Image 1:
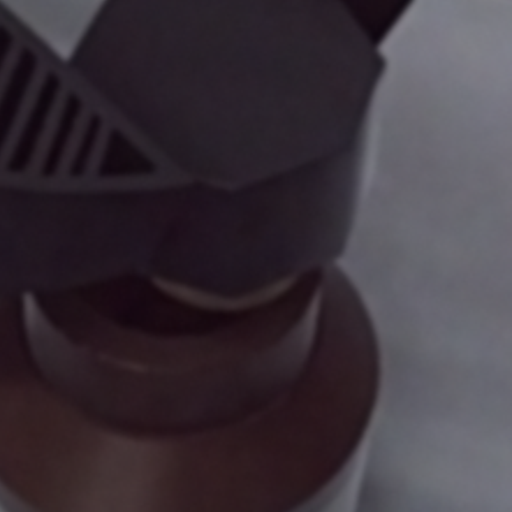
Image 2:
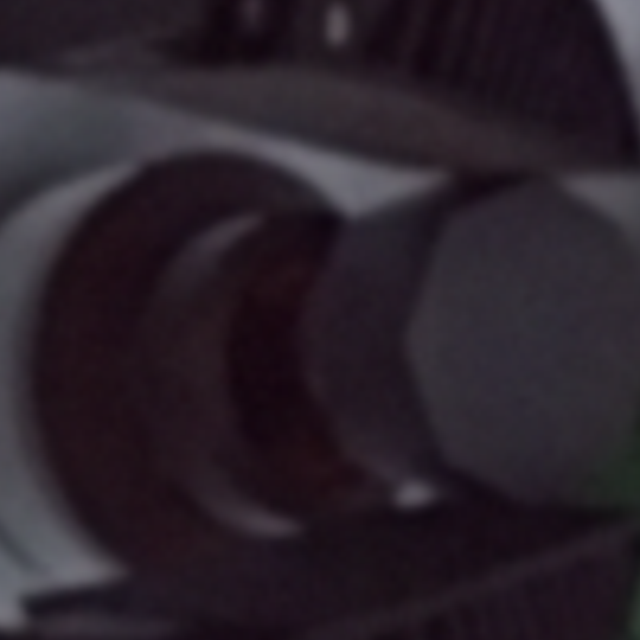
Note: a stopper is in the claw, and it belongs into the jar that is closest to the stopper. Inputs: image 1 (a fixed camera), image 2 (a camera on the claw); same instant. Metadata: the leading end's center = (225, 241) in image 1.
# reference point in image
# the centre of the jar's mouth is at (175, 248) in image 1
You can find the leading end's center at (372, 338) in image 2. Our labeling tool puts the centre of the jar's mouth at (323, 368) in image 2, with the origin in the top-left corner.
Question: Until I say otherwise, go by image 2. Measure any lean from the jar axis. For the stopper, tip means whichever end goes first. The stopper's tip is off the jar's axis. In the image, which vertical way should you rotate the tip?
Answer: Down
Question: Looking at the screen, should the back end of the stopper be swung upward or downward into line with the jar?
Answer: upward
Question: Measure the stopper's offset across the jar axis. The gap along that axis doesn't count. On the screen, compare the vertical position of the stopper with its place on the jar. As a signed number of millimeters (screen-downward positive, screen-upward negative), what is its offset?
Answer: -2.5 mm
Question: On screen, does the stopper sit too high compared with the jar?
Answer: Yes
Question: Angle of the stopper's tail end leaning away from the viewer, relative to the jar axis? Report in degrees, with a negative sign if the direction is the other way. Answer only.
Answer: -1
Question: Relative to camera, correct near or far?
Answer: Near
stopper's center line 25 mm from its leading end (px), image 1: (225, 90)
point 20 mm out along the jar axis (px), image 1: (181, 125)
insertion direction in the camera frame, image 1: [-0.12, 0.72, 0.68]
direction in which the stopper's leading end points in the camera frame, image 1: [-0.07, 0.69, 0.72]
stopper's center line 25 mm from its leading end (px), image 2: (513, 340)
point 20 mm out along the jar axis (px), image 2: (431, 356)
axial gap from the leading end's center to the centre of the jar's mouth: 2.6 mm
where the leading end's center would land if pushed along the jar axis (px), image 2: (358, 340)
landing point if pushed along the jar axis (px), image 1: (224, 256)
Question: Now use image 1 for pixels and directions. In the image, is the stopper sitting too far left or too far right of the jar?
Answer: Right
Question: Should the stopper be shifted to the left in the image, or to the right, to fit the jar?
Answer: It should be shifted to the left.
